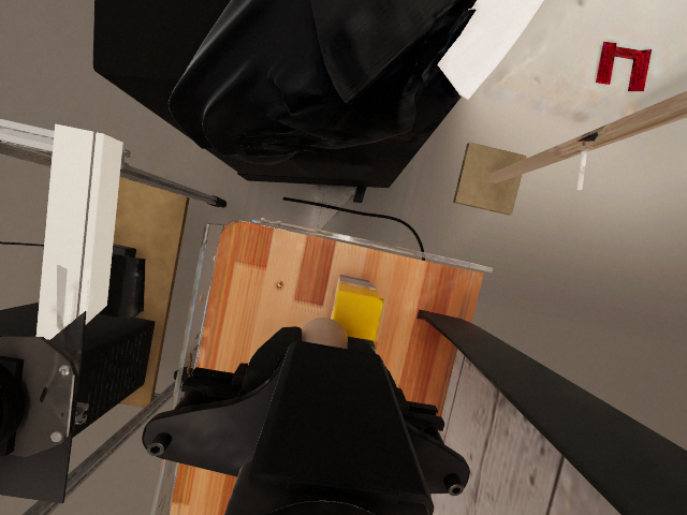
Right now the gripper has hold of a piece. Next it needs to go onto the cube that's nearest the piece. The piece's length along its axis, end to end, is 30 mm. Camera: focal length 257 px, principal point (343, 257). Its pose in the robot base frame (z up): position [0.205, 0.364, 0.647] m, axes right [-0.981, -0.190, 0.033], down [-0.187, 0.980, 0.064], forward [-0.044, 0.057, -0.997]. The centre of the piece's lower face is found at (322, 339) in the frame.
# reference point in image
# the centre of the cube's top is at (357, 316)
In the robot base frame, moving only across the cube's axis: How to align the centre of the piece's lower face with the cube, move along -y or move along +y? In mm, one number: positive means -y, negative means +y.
14.8
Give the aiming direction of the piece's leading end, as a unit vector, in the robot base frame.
[0.03, -0.16, -0.99]
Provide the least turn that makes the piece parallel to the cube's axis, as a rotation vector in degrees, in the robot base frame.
[9, 2, 0]
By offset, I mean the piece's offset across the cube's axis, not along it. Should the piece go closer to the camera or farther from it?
Closer
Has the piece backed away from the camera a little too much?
Yes
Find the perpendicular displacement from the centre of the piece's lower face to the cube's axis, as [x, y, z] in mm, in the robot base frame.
[-19.0, -14.8, 0.0]
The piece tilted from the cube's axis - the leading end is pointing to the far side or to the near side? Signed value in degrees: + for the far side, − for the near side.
-9
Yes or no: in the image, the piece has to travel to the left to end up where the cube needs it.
No
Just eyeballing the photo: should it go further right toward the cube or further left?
It should go further right.
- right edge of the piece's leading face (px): (347, 337)
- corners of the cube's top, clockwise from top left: (338, 290), (384, 298), (376, 342), (330, 334)
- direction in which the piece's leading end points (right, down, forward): [-0.03, -0.22, 0.97]
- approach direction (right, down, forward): [-0.03, -0.06, 1.00]
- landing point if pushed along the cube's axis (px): (323, 333)
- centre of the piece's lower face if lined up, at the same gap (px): (358, 321)
